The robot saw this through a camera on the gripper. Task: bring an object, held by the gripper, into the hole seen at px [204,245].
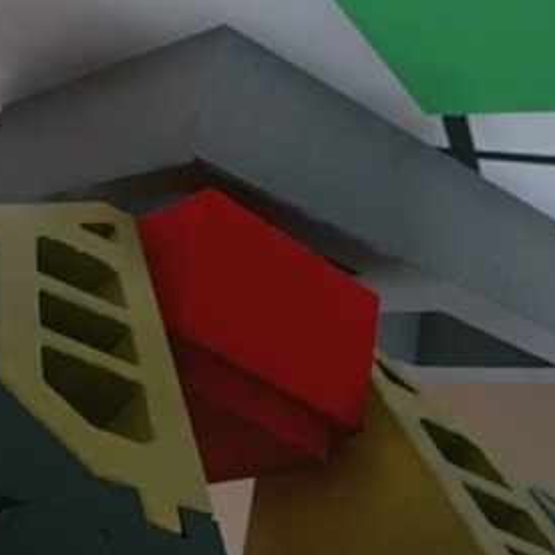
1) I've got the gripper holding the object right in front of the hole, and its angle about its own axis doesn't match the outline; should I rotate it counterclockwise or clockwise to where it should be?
Rotate it 2° clockwise.

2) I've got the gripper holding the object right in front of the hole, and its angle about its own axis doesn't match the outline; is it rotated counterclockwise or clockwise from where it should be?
It's rotated 2° counterclockwise from where it should be.

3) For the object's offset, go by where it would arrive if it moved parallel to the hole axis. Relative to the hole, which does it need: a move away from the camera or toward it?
away

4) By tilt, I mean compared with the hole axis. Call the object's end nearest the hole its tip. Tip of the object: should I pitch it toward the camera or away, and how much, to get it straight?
Toward, 13°

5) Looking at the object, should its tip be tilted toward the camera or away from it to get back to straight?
toward

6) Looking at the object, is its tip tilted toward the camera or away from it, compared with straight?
away

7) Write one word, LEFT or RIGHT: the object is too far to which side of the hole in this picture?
RIGHT

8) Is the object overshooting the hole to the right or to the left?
right

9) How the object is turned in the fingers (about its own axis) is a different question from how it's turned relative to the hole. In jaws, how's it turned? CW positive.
+8°
